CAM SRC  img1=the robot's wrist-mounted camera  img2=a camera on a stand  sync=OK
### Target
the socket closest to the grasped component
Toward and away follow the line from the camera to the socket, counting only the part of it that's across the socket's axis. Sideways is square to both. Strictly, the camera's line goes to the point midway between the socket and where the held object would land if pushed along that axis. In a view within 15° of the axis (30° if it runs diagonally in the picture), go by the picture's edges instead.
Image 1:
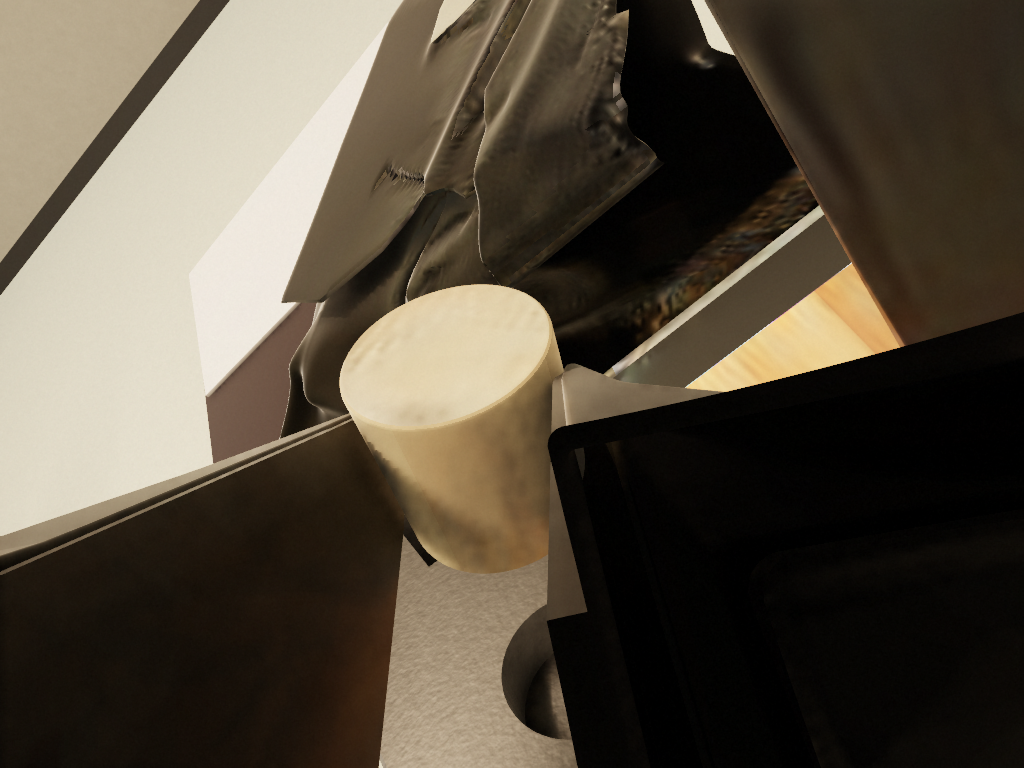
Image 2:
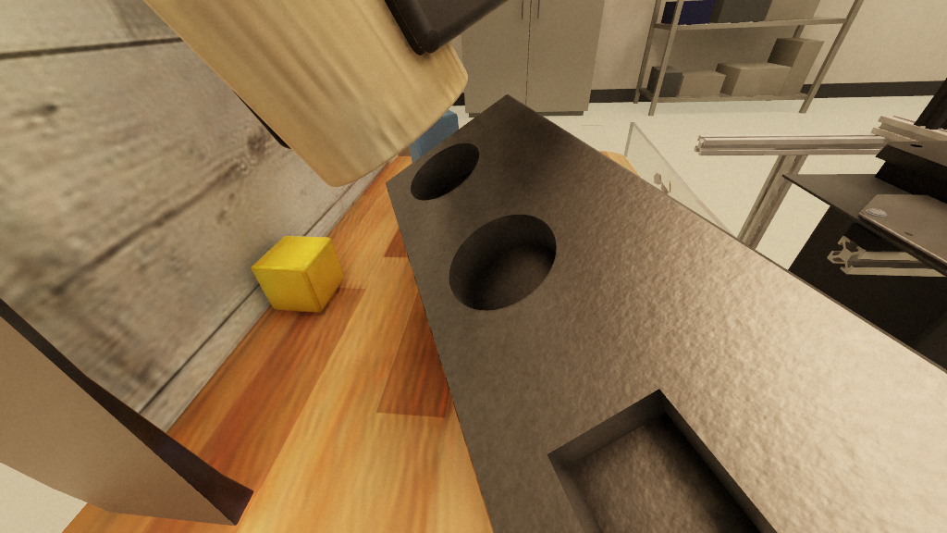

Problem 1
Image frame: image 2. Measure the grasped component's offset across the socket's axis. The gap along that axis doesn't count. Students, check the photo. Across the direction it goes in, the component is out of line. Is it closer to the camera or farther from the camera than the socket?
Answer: Closer

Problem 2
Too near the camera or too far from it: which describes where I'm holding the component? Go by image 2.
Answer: Too near the camera.

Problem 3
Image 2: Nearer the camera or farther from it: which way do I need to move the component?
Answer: Farther from it.

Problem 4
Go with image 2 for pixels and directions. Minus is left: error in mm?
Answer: -1 mm

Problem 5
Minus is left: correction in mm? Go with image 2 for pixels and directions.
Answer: 1 mm

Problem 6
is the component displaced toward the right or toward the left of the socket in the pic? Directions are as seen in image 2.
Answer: toward the left

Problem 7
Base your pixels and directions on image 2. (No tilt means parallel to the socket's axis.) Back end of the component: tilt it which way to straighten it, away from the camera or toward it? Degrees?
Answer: Toward the camera, 8°

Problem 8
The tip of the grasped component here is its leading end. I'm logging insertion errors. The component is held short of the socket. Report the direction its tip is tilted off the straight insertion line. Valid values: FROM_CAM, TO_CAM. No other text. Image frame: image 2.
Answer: TO_CAM

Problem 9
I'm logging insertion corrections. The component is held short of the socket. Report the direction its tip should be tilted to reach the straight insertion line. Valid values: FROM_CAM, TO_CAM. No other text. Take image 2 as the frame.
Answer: FROM_CAM
